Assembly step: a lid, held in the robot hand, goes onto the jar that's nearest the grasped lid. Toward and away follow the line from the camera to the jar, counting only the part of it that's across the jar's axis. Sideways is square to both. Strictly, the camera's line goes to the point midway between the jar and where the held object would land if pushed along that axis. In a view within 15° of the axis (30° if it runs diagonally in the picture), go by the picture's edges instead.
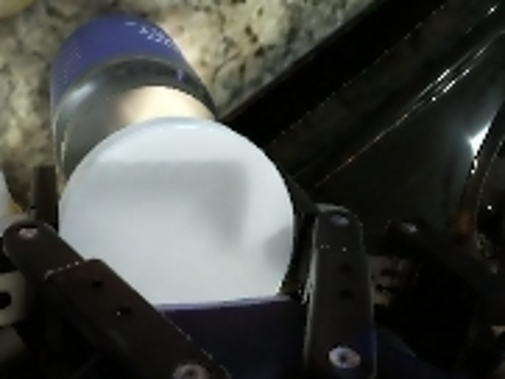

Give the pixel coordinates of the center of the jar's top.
(146, 163)

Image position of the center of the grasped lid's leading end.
(172, 235)

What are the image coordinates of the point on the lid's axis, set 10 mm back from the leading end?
(181, 247)

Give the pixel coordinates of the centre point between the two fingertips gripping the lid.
(154, 186)

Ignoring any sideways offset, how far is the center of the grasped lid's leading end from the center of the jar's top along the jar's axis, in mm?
45.1 mm

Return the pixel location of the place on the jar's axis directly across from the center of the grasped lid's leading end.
(177, 244)

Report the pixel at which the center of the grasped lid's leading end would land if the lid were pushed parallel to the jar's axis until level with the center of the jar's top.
(142, 154)

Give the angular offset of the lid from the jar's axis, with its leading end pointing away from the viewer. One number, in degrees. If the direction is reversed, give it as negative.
19.1

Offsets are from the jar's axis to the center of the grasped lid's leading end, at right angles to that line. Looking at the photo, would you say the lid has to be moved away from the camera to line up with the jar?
Yes

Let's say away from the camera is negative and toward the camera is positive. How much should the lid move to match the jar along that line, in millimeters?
-4.0 mm
